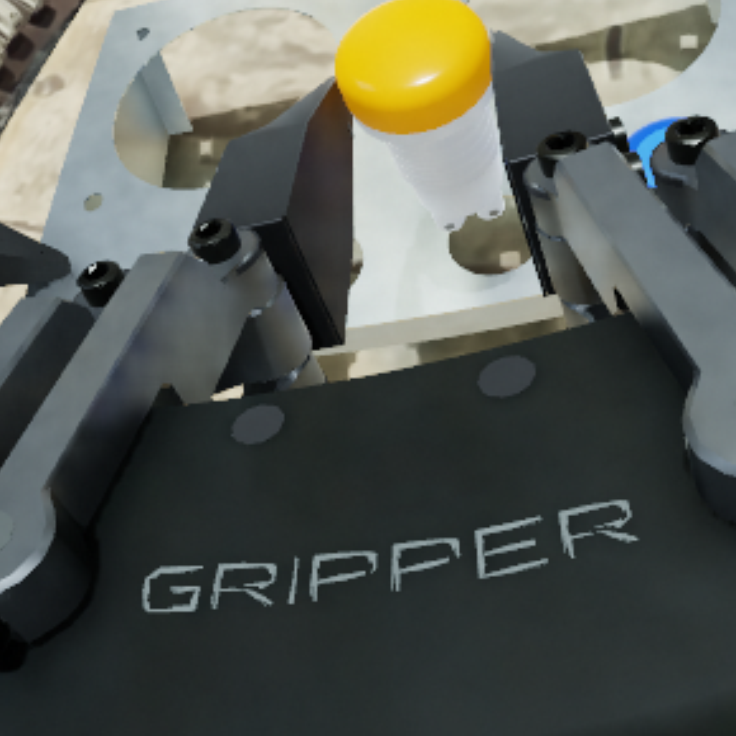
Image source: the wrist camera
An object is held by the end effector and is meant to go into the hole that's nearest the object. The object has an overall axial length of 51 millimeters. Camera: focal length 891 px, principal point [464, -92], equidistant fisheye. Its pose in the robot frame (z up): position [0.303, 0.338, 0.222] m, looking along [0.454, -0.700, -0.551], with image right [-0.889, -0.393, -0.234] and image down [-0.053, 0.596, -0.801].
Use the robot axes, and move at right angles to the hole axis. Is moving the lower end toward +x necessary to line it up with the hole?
No
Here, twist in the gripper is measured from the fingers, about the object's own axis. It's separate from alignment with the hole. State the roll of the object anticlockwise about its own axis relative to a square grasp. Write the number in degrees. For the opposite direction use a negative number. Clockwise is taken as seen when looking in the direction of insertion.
+4.1
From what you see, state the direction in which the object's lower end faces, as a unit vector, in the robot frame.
[0.02, -0.01, -1.00]
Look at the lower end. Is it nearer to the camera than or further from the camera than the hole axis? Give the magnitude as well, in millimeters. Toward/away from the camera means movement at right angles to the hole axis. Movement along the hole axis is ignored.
Nearer, 1 mm
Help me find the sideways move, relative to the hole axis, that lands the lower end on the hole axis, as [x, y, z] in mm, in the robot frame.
[-1.8, -2.6, 0.0]
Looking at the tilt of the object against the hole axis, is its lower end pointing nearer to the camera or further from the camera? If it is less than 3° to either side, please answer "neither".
neither
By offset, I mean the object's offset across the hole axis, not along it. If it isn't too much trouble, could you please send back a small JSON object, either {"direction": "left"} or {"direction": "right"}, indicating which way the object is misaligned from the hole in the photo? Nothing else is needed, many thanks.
{"direction": "left"}
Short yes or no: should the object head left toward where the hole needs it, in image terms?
No
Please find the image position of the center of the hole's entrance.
[495, 233]
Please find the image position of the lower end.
[468, 206]
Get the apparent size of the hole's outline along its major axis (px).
99 px
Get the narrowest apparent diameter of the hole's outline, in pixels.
78 px
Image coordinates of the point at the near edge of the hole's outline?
[510, 271]
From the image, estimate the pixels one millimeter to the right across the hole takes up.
4.6
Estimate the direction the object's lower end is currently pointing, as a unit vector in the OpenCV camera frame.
[0.22, 0.79, 0.57]
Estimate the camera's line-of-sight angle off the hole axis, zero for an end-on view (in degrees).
36.1°
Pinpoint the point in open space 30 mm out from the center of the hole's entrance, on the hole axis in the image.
[462, 149]
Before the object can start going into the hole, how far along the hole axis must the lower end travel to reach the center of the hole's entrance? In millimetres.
14 mm
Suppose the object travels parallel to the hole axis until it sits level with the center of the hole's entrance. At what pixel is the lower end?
[483, 241]
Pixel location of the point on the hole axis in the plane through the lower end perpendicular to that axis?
[481, 198]
